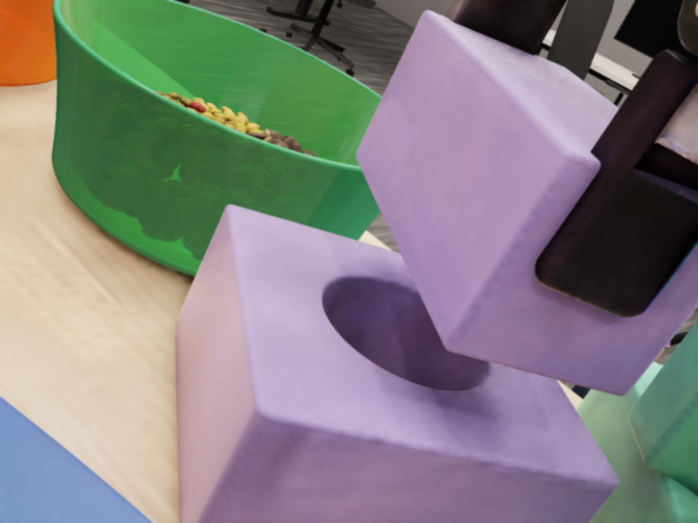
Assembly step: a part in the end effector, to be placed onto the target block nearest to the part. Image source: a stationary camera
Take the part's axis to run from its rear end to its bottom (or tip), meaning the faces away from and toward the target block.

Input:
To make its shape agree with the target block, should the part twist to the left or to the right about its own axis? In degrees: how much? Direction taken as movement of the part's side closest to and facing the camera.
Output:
0.3° left

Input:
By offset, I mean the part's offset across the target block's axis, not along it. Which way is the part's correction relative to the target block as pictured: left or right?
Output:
Left

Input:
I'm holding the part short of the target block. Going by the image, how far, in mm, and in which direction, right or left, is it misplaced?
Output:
5 mm, right

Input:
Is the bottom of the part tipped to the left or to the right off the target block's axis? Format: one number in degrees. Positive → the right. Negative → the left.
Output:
-0.5

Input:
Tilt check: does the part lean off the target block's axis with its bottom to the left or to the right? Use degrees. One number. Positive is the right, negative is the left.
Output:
-0.5

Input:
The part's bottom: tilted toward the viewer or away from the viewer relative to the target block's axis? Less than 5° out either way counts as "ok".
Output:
ok

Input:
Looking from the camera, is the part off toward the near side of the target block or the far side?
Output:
Far side

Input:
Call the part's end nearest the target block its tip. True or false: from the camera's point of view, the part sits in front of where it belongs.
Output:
False

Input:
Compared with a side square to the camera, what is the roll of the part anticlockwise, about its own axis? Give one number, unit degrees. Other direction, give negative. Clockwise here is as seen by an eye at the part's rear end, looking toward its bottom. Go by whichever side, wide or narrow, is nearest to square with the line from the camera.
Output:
32.0
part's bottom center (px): (470, 260)
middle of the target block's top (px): (406, 328)
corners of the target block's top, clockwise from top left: (226, 198), (493, 278), (627, 488), (256, 412)
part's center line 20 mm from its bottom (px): (518, 178)
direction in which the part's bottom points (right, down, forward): [-0.41, 0.81, 0.42]
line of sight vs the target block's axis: 63.5°

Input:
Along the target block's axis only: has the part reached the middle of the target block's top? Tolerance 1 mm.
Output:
no
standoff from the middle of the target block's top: 20 mm
